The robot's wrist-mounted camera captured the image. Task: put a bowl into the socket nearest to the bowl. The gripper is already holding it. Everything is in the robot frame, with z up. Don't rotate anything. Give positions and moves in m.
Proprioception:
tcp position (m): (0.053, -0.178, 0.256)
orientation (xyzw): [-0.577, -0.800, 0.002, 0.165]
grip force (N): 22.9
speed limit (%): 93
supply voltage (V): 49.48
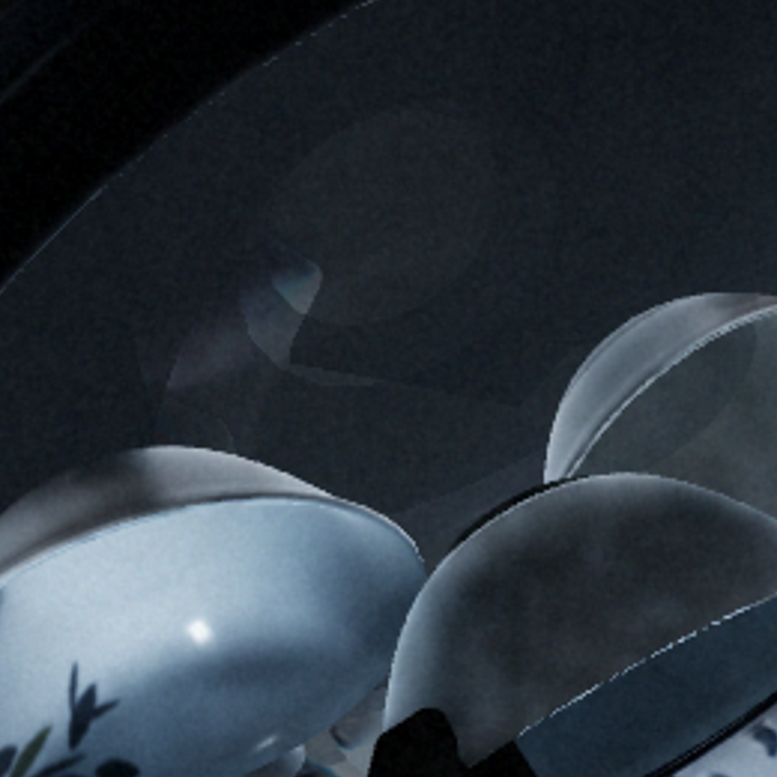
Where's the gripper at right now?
(0.053, -0.178, 0.256)
